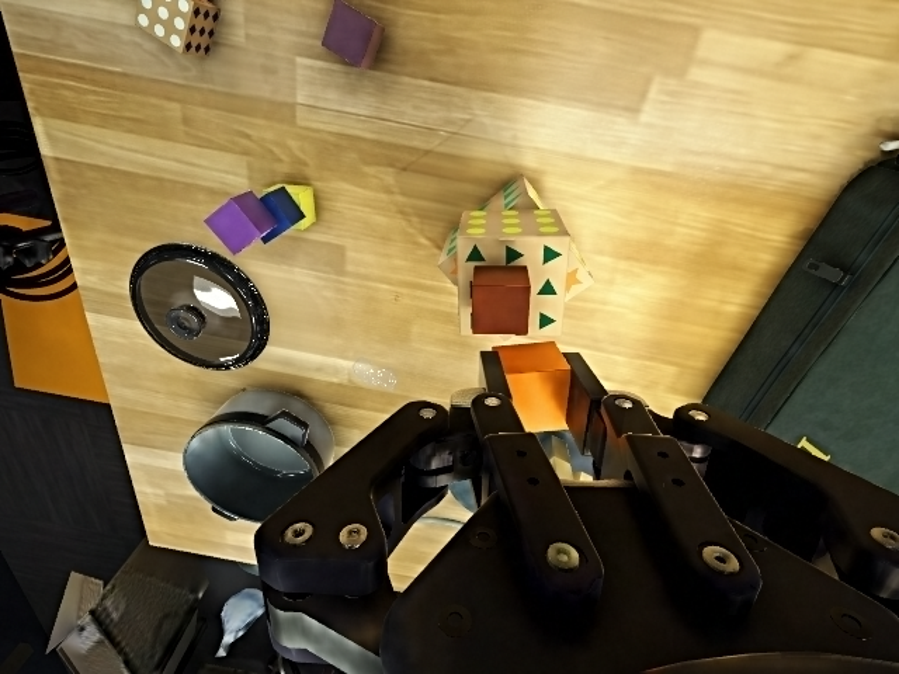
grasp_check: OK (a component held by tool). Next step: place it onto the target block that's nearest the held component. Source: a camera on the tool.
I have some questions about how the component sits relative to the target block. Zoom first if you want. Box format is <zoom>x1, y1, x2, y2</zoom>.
<zoom>390, 240, 610, 460</zoom>
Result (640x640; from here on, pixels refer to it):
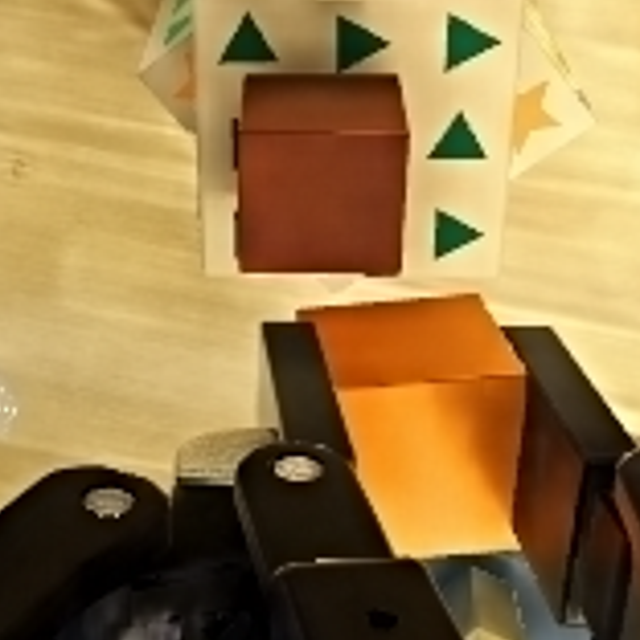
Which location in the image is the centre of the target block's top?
(321, 205)
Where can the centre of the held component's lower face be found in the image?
(390, 380)
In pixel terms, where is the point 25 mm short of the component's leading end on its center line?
(423, 471)
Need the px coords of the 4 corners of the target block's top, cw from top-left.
(236, 130), (411, 131), (402, 277), (237, 275)
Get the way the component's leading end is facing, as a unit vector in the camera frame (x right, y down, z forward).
[-0.01, -0.38, 0.93]
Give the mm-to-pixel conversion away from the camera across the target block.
5.9
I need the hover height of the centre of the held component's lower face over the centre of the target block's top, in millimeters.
25 mm
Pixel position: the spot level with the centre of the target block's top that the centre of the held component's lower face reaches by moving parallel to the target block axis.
(381, 294)
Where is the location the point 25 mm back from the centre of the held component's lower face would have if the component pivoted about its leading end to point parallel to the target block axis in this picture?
(401, 491)
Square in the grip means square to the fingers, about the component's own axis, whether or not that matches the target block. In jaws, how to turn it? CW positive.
+6°
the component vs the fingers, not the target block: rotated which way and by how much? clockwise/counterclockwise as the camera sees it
counterclockwise, 6°
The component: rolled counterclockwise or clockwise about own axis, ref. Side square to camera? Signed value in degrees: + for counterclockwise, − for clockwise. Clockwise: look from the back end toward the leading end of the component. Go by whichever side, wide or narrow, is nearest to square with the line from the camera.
-16
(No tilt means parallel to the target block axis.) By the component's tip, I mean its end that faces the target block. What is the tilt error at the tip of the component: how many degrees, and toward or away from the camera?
6° away from the camera
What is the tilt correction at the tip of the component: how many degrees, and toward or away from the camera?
6° toward the camera
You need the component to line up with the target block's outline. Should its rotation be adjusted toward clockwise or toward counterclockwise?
It should be adjusted toward clockwise.
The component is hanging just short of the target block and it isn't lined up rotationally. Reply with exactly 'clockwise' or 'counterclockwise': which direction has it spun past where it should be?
counterclockwise
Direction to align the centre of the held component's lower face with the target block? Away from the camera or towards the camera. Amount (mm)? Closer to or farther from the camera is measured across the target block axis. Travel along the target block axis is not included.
towards, 16 mm
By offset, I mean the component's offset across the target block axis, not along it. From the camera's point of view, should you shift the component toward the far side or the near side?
The near side
